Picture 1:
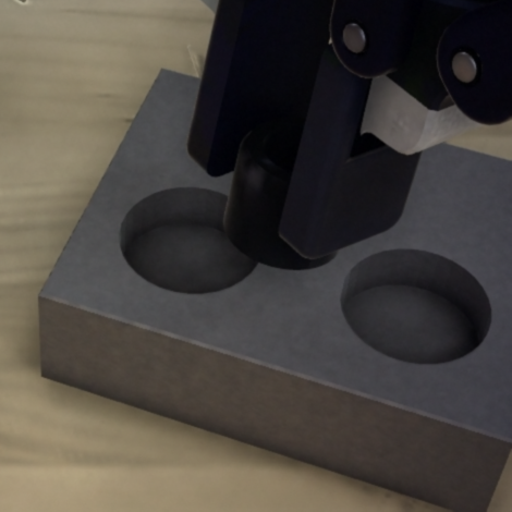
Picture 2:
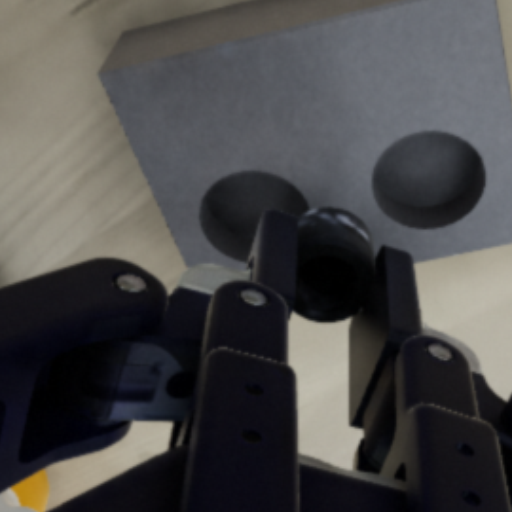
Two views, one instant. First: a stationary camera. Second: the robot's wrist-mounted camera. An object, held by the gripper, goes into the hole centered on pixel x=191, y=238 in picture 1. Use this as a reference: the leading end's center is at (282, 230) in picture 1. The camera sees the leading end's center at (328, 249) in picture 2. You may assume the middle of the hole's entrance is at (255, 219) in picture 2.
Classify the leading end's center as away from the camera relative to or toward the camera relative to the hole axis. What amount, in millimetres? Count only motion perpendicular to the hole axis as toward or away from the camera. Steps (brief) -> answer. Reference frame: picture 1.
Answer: Picture 1: leading end at (282, 230), hole at (191, 238)
Picture 2: leading end at (328, 249), hole at (255, 219)
Let g be the gap along the axis, d the offset away from picture 1's camera, and s the offset to the right in picture 1
s ≈ 15.7 mm
In picture 1 it looks 2.8 mm out along the axis: 0.67 g + 0.75 d - 0.03 s = 2.8
In picture 2 it looks 3.7 mm out along the axis: 0.55 g - 0.65 d - 0.53 s = 3.7
Solving: g = 13.1 mm, d = -7.4 mm
Final answer: toward, 7.4 mm

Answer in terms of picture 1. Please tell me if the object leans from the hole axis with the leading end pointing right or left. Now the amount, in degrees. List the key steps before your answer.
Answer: Leading end at (282, 230)
10 mm back along its center line: (294, 184)
If it were straight, that would be at (288, 189)
The difference has a component of 5.1 px right
At about 6.09 px/mm, that's 5.1 / 6.09 = 0.8 mm
Its rear end leans asin(0.8 / 10) = 5° that way, so its leading end points left
Final answer: left, 5°

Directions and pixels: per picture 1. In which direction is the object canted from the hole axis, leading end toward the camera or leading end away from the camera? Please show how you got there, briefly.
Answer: If it were straight, the object would be seen about 42° from end-on
It's seen about 51° from end-on
Its rear end leans 51 - 42 = 9° away from the camera, so its leading end points toward the camera
Final answer: toward
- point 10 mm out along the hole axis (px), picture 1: (194, 201)
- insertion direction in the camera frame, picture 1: [0.00, 0.66, 0.75]
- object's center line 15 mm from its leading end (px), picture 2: (326, 280)
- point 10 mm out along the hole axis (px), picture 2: (251, 243)
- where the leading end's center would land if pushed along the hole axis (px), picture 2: (329, 217)
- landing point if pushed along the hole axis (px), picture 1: (275, 279)
